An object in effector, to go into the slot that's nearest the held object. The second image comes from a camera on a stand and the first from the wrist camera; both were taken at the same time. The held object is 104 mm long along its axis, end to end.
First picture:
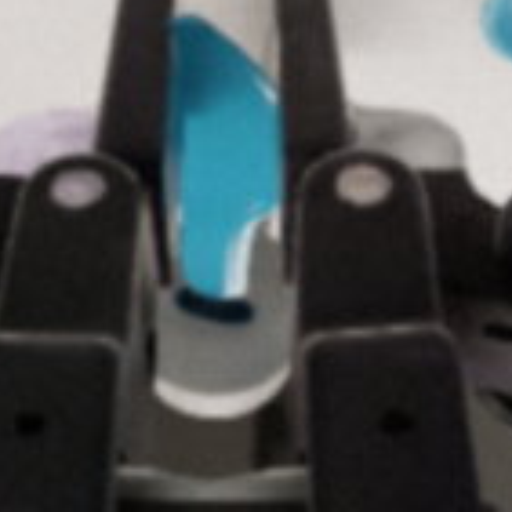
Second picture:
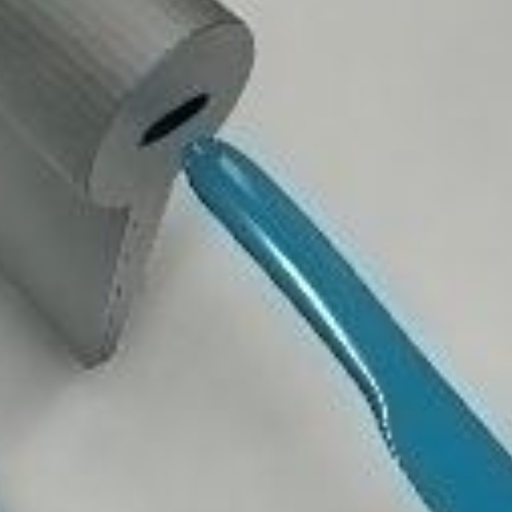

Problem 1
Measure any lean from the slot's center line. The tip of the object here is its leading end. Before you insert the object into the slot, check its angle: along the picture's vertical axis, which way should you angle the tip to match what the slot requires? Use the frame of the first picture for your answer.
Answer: Up

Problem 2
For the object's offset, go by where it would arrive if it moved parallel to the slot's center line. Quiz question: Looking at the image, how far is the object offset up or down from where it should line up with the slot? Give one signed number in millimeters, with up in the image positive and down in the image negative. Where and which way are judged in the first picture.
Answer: +1.8 mm

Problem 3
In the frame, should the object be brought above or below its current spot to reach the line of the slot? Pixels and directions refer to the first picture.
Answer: Below
